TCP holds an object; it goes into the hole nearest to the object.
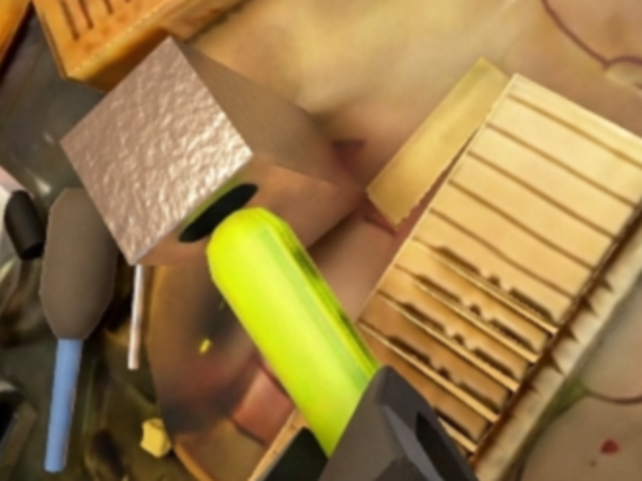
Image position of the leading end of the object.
(230, 221)

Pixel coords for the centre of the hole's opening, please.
(218, 213)

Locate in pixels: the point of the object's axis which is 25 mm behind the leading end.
(281, 298)

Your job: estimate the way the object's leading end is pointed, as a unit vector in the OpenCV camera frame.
[-0.55, -0.74, 0.38]

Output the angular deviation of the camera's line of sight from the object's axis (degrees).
69°

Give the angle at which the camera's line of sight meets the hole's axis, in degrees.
69°

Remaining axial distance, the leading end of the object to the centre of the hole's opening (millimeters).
2 mm

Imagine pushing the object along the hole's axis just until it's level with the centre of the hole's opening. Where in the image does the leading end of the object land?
(226, 214)

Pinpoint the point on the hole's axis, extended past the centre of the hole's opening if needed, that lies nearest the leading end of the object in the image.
(223, 220)

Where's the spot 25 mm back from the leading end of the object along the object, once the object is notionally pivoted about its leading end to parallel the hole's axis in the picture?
(281, 299)

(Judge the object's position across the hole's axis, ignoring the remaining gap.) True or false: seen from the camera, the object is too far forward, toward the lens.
False

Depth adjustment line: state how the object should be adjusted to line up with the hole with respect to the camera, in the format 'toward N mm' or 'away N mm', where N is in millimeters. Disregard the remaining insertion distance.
toward 4 mm
